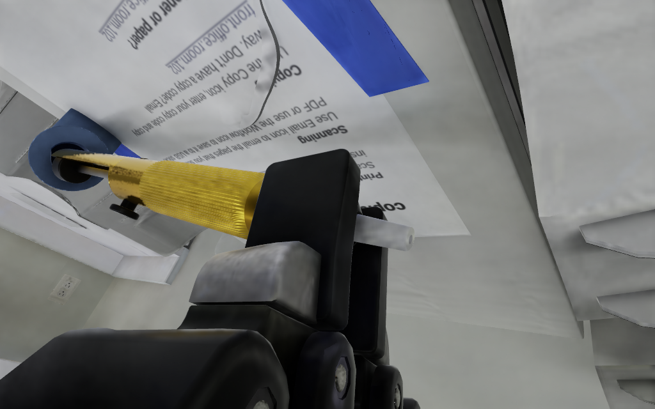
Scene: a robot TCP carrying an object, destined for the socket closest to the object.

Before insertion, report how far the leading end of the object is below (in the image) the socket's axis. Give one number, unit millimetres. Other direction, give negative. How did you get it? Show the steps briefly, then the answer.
Leading end at [69, 164], socket at [71, 158]
Gap along the axis ≈ 6.2 mm
Pushed straight in, it lands at [69, 164]
Its miss has a component of 5.8 px toward the bottom of the picture
Scale that way ≈ 1.85 px/mm
Offset = 5.8 / 1.85 = 3.1 mm
Final answer: 3.1
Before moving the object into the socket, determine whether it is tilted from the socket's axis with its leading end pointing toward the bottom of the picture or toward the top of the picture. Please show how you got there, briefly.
Leading end at [69, 164]
50 mm back along its center line: [112, 173]
If it were straight, that would be at [73, 167]
The difference has a component of 7.6 px toward the bottom of the picture
At about 2.32 px/mm, that's 7.6 / 2.32 = 3.3 mm
Its back end leans asin(3.3 / 50) = 4° that way, so its leading end points toward the top of the picture
Final answer: up
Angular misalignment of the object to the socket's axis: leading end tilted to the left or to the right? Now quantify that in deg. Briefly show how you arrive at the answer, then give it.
Leading end at [69, 164]
50 mm back along its center line: [112, 173]
If it were straight, that would be at [73, 167]
The difference has a component of 38.4 px to the right
At about 2.79 px/mm, that's 38.4 / 2.79 = 13.8 mm
Its back end leans asin(13.8 / 50) = 16° that way, so its leading end points to the left
Final answer: left, 16 deg
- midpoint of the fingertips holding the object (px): [334, 193]
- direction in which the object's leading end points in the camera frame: [-0.82, -0.15, 0.56]
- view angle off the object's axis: 18 deg
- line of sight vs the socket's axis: 2 deg
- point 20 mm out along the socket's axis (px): [73, 158]
